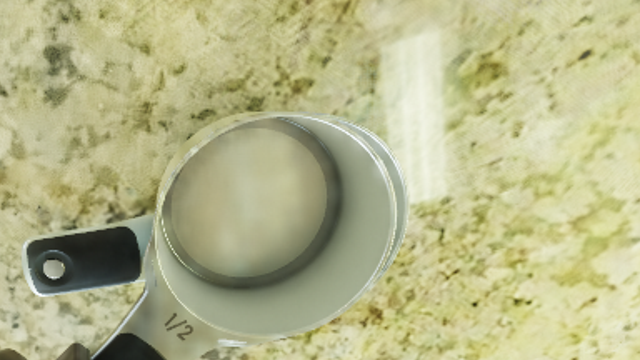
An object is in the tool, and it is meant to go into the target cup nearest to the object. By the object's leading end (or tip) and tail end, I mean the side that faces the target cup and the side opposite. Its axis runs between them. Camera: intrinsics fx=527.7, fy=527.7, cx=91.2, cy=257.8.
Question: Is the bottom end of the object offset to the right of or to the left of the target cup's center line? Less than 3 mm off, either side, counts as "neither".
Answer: Left
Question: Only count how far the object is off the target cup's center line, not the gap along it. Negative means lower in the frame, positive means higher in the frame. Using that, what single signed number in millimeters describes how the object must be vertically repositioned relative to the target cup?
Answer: -11.5 mm
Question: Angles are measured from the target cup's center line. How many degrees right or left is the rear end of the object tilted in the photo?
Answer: 2.3° left.
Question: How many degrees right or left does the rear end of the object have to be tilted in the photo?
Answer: 2.3° right.
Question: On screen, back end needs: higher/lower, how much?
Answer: Lower, 2.3°
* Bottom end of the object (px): (247, 205)
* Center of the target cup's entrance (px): (293, 228)
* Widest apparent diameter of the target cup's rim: 229 px
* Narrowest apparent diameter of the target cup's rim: 196 px
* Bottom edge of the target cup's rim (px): (278, 324)
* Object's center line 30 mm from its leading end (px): (268, 230)
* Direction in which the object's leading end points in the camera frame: [0.06, -0.34, 0.94]
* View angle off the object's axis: 19.4°
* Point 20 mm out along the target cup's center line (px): (313, 247)
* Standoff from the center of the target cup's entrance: 8.0 mm
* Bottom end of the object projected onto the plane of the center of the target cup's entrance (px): (242, 199)
